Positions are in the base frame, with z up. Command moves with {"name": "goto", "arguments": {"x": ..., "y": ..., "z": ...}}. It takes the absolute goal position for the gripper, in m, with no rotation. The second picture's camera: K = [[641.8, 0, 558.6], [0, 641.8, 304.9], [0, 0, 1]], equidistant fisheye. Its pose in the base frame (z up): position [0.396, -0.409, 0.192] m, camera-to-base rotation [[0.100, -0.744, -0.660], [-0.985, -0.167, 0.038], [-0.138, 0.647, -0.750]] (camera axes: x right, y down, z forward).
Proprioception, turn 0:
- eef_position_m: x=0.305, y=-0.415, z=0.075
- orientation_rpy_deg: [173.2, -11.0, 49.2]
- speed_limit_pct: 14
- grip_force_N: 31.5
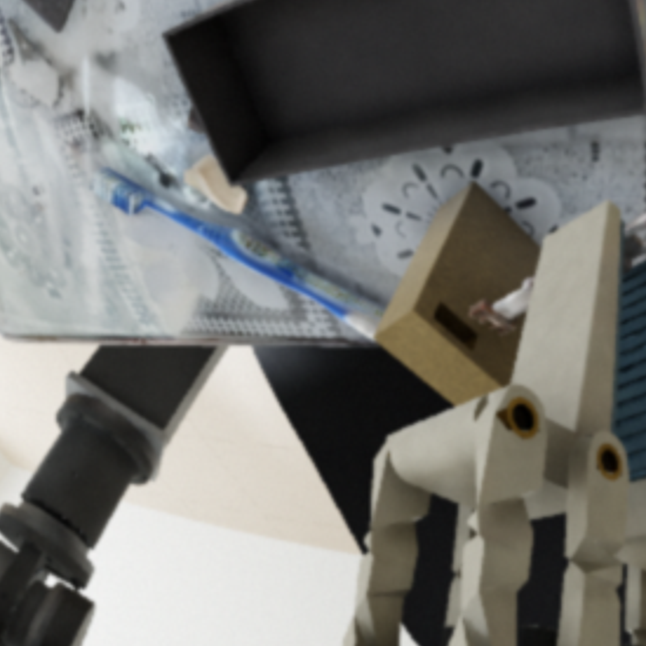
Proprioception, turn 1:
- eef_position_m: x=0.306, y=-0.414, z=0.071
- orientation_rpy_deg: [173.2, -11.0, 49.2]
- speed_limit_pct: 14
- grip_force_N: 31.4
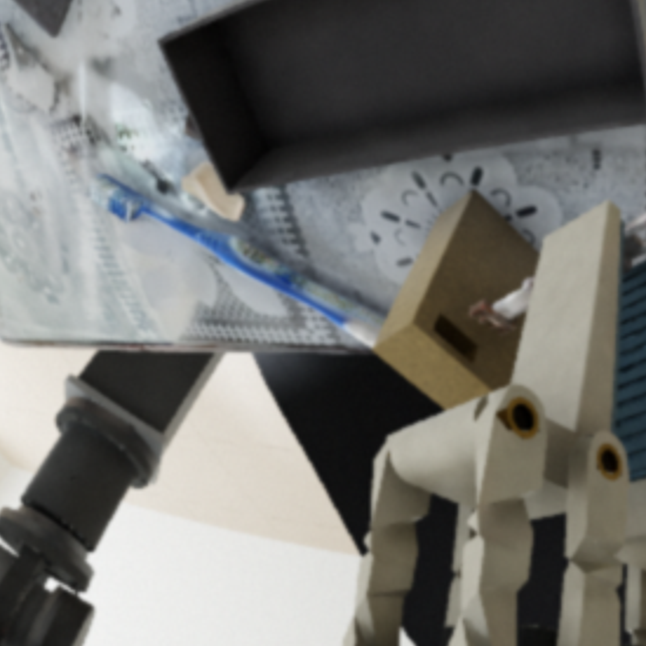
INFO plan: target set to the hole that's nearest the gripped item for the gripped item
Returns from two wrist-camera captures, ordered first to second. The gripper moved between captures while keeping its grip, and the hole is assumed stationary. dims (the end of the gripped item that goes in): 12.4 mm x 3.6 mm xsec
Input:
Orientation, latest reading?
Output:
[173.2, -11.0, 49.2]

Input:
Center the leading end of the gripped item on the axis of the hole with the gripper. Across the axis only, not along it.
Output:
{"name": "goto", "arguments": {"x": 0.306, "y": -0.414, "z": 0.072}}

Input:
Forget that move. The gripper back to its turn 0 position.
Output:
{"name": "goto", "arguments": {"x": 0.305, "y": -0.415, "z": 0.075}}

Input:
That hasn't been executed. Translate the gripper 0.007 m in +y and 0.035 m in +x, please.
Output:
{"name": "goto", "arguments": {"x": 0.341, "y": -0.407, "z": 0.071}}
